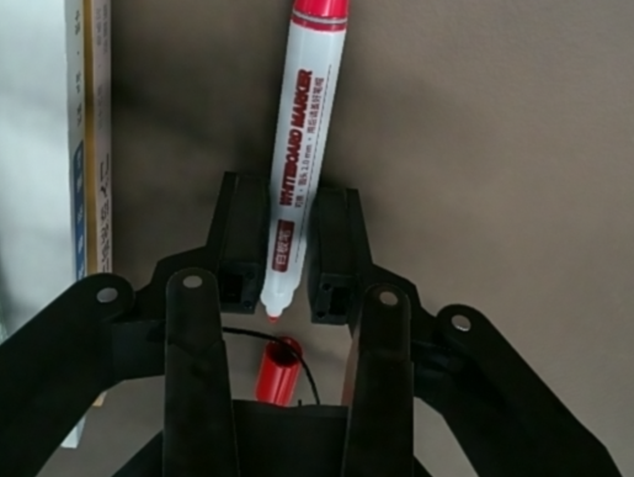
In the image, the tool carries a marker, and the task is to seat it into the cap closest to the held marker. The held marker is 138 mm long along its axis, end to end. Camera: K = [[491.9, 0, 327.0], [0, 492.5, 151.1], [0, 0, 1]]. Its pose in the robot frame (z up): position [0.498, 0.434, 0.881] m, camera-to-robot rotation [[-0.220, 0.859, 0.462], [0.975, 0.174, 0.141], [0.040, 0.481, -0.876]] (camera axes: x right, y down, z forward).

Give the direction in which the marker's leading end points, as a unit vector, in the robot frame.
[1.00, 0.06, -0.02]
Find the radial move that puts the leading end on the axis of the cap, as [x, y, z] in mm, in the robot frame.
[0.0, 7.9, 2.5]
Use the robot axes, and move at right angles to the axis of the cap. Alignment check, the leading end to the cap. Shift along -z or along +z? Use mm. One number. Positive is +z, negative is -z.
2.5
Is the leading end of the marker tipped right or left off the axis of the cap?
right
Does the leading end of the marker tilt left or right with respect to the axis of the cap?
right
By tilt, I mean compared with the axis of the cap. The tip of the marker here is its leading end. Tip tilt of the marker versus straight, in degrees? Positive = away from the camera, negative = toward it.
+2°
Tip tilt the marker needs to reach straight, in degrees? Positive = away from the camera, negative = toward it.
-2°
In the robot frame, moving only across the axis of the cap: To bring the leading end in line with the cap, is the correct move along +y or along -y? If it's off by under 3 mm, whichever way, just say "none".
+y
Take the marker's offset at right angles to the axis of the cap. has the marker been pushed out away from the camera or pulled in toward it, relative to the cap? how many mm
pushed out away from the camera, 1.2 mm
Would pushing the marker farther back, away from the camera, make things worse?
Yes
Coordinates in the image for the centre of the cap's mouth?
x=284, y=351
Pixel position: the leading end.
x=272, y=320
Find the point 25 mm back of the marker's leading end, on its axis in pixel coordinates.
x=279, y=277
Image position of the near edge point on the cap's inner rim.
x=281, y=364
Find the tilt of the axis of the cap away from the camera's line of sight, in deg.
40
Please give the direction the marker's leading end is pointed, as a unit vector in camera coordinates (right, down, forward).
[-0.16, 0.86, 0.49]
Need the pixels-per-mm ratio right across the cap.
2.3
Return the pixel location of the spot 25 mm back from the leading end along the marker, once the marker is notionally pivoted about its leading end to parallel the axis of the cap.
x=283, y=276
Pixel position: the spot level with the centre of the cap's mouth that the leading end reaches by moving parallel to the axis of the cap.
x=266, y=344
